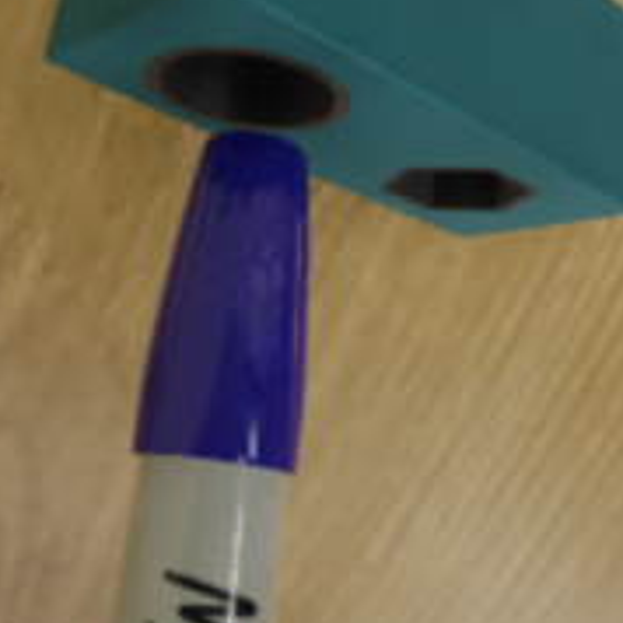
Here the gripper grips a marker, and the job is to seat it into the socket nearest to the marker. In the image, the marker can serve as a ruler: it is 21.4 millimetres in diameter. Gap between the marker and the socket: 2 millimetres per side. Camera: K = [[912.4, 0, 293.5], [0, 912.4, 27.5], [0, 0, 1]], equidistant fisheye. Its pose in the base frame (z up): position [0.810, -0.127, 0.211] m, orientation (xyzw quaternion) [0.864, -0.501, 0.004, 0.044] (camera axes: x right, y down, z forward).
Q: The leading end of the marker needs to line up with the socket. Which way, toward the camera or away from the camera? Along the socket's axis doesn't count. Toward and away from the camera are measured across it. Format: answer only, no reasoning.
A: toward
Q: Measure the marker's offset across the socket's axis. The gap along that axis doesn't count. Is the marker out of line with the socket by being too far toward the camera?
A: No
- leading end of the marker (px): (254, 154)
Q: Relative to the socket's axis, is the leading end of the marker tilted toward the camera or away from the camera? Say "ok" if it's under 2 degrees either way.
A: away
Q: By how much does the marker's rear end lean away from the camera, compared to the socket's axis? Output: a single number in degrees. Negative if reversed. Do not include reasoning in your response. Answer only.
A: -6.6
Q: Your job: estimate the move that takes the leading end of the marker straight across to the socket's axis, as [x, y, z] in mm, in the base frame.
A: [1.7, 3.5, 4.8]
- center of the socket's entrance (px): (246, 92)
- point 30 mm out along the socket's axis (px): (213, 303)
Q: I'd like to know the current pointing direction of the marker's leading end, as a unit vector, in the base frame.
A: [0.75, 0.28, -0.60]
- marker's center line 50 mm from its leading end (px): (208, 508)
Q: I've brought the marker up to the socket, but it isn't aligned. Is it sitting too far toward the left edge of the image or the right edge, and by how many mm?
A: The right edge, 2 mm
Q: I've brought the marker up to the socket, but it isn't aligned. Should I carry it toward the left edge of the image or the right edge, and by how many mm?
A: The left edge, 2 mm
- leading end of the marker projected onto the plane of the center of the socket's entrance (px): (261, 109)
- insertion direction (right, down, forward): [0.13, -0.89, 0.45]
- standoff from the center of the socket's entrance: 7 mm
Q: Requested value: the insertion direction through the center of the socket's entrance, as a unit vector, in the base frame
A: [0.81, 0.29, -0.50]
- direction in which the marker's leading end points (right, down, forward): [0.10, -0.83, 0.55]
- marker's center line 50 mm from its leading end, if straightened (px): (202, 506)
